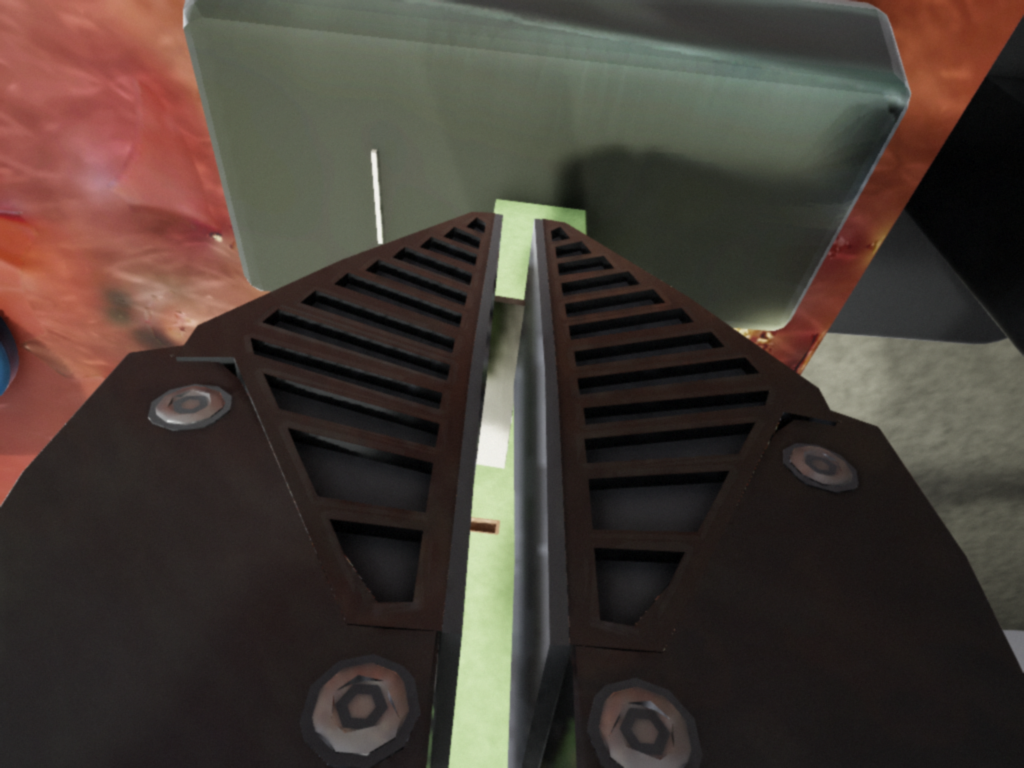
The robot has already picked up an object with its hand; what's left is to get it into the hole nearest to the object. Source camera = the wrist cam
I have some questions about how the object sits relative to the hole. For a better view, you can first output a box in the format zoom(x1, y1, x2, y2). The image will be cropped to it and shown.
zoom(340, 320, 600, 580)
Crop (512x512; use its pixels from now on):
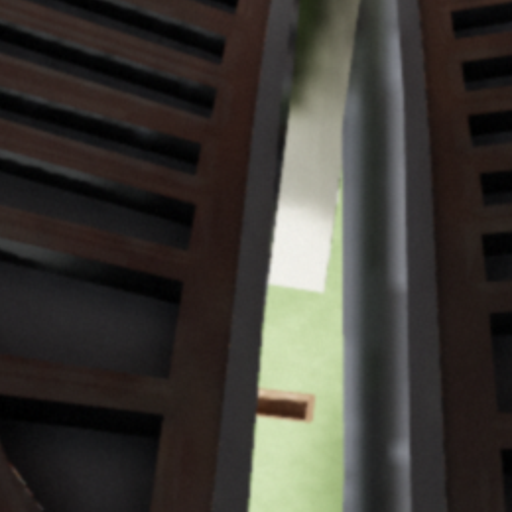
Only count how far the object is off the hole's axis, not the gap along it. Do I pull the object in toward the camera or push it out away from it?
Pull it in toward the camera, 5 mm.
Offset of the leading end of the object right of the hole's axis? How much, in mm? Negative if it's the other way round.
1
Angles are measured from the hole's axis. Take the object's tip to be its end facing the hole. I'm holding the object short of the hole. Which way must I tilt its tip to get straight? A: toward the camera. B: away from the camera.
B
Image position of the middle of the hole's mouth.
[273, 404]
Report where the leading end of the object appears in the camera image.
[296, 283]
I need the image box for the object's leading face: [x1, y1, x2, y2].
[265, 272, 326, 293]
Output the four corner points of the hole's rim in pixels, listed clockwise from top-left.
[241, 388], [308, 396], [306, 420], [238, 412]
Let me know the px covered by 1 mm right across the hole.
10.4
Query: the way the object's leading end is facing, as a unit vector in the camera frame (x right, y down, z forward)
[-0.10, 0.75, 0.65]
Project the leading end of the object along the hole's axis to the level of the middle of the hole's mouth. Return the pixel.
[287, 356]
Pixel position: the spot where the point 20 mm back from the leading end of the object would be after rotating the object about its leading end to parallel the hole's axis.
[313, 134]
